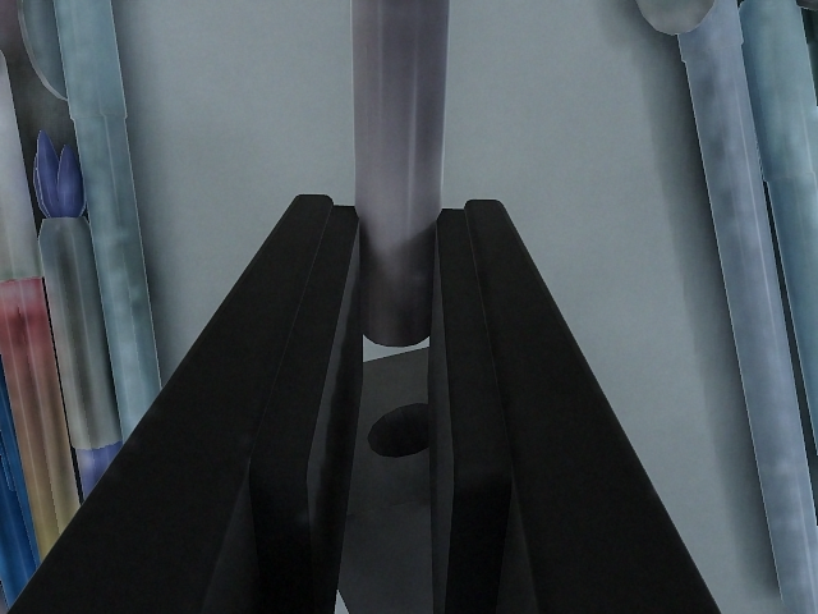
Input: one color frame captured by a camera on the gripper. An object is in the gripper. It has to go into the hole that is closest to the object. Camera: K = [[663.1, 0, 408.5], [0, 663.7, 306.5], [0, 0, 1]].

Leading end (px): [396, 332]
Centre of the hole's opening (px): [407, 428]
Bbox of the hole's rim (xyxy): [367, 403, 448, 457]
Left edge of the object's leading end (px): [357, 335]
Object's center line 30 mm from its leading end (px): [400, 45]
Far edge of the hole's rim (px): [400, 406]
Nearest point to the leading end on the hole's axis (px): [375, 337]
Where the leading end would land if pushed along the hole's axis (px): [426, 424]

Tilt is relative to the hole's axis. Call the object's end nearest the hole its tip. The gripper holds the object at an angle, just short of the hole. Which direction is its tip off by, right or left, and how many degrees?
Left, 17 degrees

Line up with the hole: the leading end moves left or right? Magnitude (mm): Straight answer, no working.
Left, 2 mm

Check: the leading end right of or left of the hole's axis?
Right
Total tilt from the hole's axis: 17 deg
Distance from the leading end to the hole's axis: 2 mm
